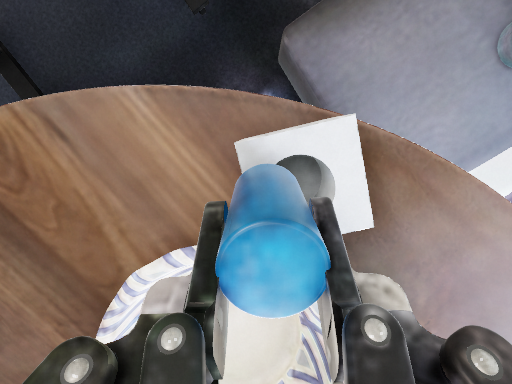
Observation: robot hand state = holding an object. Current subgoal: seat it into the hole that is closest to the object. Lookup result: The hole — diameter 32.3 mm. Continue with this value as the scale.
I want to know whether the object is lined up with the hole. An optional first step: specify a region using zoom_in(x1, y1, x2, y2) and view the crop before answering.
zoom_in(190, 110, 400, 320)
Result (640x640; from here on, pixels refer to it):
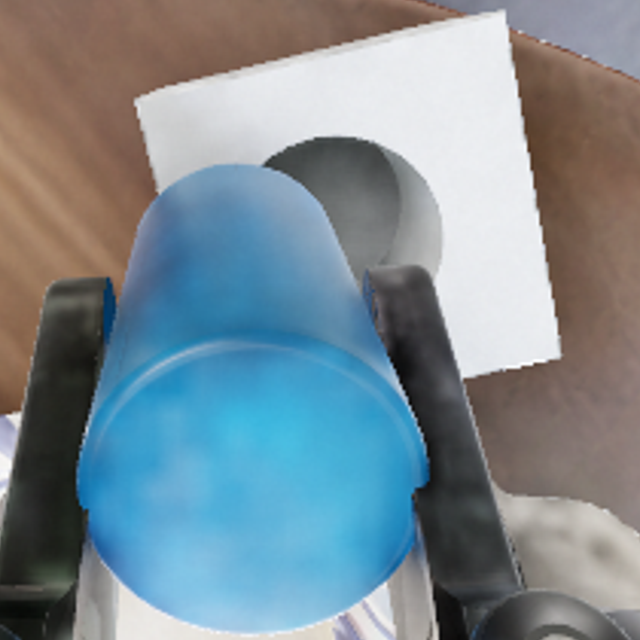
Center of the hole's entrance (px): (334, 243)
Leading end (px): (234, 259)
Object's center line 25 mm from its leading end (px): (239, 327)
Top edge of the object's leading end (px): (235, 159)
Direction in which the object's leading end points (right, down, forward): [0.01, -0.31, 0.95]
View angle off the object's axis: 19 deg

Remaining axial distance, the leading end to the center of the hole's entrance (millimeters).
Unclear from nearly end-on: about 0 to 12 mm. A side view would help.
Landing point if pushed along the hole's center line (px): (234, 251)
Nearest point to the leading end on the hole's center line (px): (338, 250)
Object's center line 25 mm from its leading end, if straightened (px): (236, 304)

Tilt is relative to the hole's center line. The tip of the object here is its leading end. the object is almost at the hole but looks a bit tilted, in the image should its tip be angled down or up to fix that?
its tip should be angled down.

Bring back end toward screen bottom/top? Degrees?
Toward screen top, 7°

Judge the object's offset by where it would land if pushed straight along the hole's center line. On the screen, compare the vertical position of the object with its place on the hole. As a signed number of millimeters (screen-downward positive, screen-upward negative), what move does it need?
-1.3 mm
